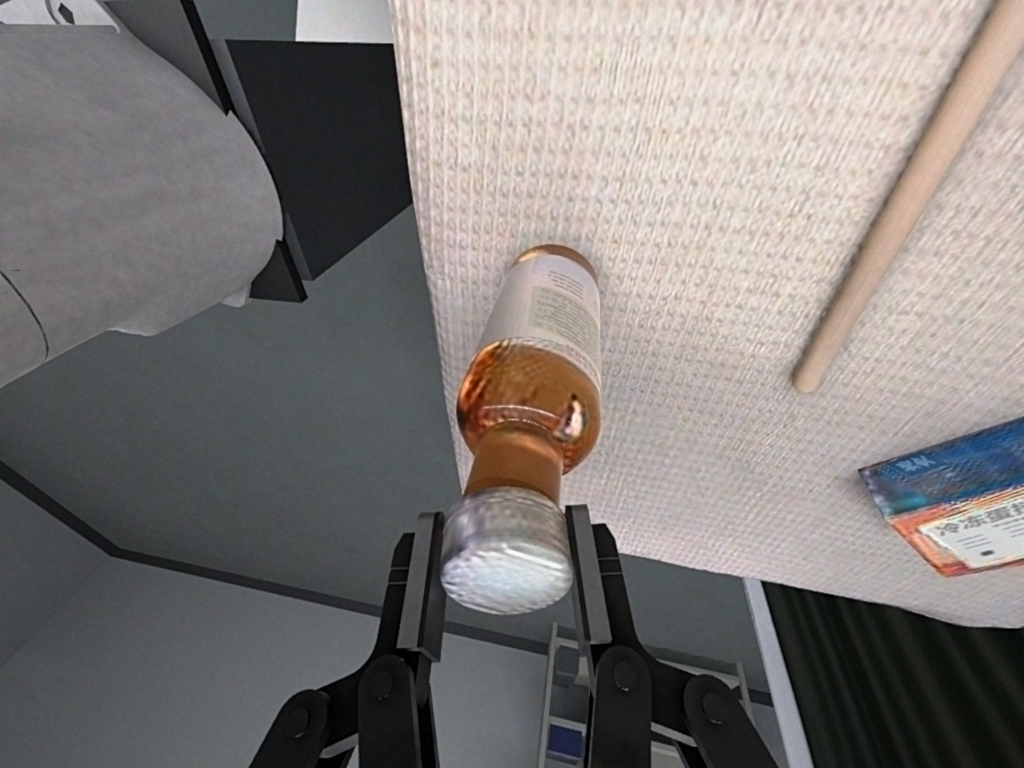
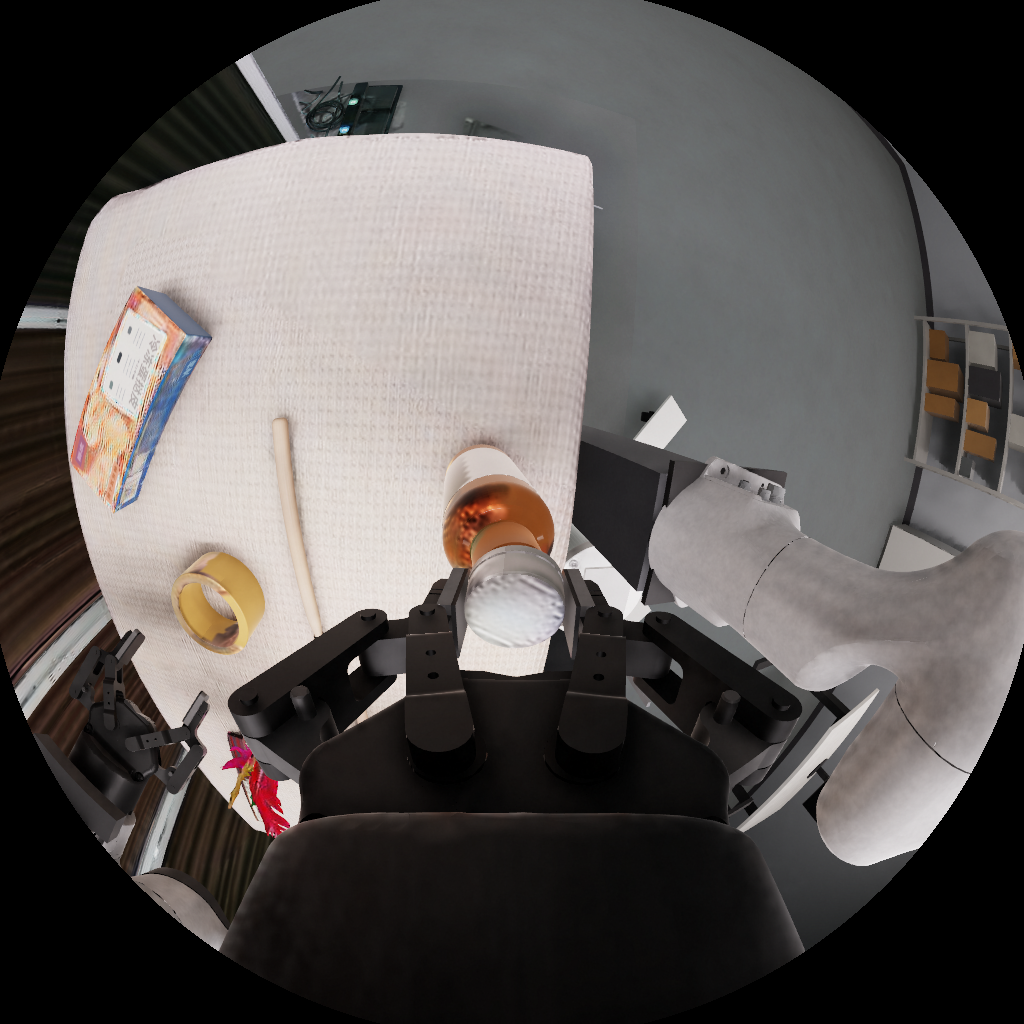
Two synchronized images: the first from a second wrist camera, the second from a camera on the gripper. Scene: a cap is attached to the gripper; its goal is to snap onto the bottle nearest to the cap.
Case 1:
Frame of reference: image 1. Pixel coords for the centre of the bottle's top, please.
(510, 507)
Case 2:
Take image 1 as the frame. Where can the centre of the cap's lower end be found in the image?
(505, 527)
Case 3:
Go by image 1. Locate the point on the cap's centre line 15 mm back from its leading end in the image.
(505, 570)
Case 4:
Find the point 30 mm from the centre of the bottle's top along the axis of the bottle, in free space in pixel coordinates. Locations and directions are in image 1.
(490, 597)
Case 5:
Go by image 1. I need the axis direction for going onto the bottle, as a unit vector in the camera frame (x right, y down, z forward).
[0.19, -0.64, 0.74]
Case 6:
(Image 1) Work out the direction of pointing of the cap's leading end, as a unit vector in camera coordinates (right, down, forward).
[0.00, -0.56, 0.83]
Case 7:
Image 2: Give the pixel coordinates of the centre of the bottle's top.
(512, 577)
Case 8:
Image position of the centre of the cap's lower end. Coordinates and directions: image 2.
(515, 585)
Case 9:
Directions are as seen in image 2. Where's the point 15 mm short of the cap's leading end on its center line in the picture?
(515, 608)
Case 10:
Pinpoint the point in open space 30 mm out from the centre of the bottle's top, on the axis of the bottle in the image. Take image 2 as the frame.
(527, 615)
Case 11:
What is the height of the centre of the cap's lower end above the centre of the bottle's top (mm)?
8 mm
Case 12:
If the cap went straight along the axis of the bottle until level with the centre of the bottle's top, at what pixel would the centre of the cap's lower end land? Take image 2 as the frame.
(512, 576)
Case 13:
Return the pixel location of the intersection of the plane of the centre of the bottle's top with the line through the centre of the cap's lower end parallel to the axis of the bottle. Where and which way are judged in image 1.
(510, 507)
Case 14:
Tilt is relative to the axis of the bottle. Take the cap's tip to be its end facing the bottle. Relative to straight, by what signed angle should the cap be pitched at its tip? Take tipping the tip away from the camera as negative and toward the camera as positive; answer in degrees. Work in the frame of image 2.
-2°
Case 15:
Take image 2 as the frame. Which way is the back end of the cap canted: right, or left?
It's canted left.
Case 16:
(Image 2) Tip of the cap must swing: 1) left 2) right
1
